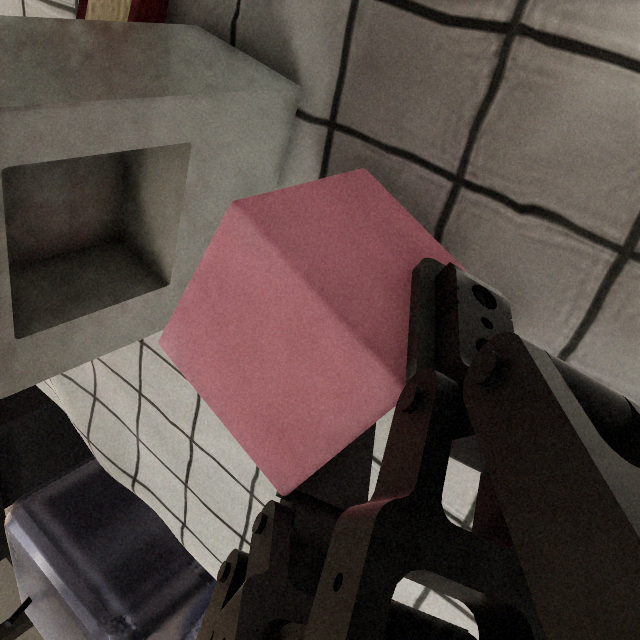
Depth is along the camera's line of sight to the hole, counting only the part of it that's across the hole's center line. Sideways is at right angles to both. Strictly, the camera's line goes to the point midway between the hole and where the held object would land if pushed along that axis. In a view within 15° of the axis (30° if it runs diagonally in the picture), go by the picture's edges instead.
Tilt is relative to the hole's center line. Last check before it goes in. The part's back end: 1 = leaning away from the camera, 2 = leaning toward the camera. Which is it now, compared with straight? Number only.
1

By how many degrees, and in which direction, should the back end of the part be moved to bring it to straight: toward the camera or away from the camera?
12°, toward the camera

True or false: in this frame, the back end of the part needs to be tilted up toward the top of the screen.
True

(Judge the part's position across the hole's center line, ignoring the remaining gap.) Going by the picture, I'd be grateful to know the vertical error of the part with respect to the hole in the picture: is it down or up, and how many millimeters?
Up, 24.5 mm

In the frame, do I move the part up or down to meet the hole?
down

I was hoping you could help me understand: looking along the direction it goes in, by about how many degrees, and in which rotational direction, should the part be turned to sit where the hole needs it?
2° counterclockwise

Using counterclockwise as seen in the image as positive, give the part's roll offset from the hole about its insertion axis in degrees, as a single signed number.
-2

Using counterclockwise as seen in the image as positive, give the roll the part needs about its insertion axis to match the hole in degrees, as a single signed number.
2
